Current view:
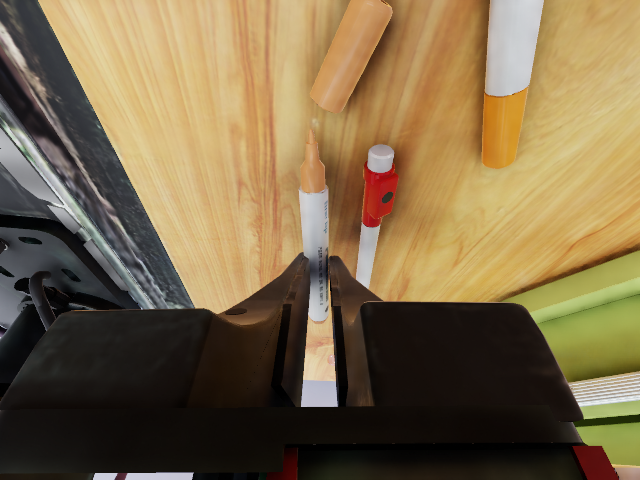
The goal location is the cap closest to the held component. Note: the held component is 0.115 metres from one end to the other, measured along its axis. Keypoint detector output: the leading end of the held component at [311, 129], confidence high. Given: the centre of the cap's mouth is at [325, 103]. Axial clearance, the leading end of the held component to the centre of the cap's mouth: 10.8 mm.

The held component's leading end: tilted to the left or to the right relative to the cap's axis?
Left
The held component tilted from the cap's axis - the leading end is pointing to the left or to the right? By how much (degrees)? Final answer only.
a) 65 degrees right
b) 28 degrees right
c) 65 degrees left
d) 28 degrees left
d
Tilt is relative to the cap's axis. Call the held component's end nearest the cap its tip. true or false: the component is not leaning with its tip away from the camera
false
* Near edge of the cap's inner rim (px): [323, 108]
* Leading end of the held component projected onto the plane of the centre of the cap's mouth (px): [323, 102]
